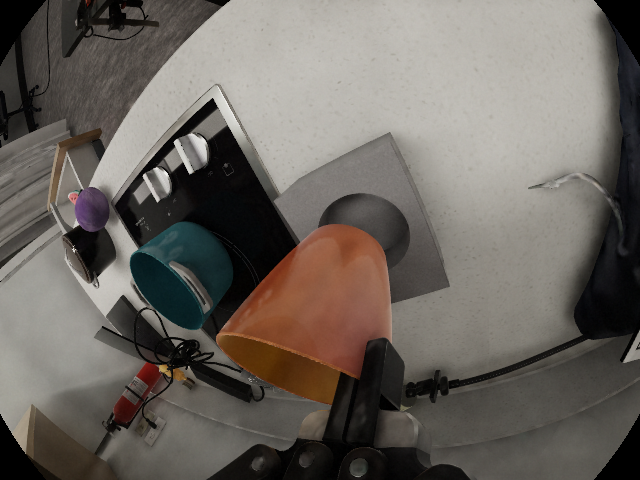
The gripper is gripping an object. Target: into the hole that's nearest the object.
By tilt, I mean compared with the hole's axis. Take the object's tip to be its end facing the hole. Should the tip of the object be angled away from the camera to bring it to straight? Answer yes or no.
yes

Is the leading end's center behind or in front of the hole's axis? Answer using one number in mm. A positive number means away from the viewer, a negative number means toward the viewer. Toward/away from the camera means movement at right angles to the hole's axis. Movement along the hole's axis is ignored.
-0.6

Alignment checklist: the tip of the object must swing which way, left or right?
left

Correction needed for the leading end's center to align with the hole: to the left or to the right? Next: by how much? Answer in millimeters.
8.2 mm right

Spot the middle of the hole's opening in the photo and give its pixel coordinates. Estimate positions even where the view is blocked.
(363, 237)

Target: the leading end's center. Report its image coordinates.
(345, 255)

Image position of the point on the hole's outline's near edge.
(374, 194)

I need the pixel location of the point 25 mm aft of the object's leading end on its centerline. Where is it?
(333, 288)

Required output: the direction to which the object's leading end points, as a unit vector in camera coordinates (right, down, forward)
[0.32, -0.65, 0.68]

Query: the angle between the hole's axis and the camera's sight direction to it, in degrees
31

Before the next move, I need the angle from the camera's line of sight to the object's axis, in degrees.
48

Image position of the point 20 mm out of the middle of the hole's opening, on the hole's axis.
(359, 253)

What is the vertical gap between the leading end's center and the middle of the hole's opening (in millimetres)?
27.5

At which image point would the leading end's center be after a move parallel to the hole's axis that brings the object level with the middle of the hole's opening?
(352, 233)
